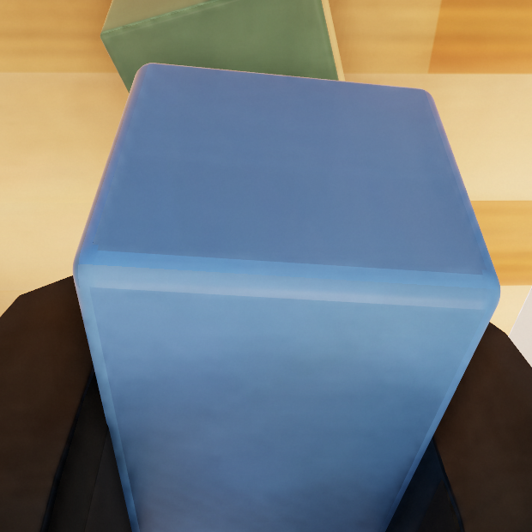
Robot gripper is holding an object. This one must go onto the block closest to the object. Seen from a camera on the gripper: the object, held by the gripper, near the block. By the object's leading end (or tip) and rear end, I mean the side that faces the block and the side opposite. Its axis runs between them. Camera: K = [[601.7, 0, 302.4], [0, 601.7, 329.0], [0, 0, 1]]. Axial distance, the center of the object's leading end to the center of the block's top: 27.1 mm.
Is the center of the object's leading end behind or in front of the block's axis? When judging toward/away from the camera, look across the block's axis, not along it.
In front
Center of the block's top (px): (269, 188)
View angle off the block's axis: 37.7°

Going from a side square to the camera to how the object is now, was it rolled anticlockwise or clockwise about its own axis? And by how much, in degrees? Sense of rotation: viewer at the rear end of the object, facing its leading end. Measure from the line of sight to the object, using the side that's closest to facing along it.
Clockwise, 3.6°
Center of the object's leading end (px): (267, 297)

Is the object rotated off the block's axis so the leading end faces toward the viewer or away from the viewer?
Away
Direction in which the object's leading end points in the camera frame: [-0.03, -0.72, 0.69]
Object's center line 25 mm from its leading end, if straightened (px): (266, 474)

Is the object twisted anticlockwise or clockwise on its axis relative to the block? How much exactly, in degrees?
Clockwise, 20.7°
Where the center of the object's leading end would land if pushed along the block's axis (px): (268, 171)
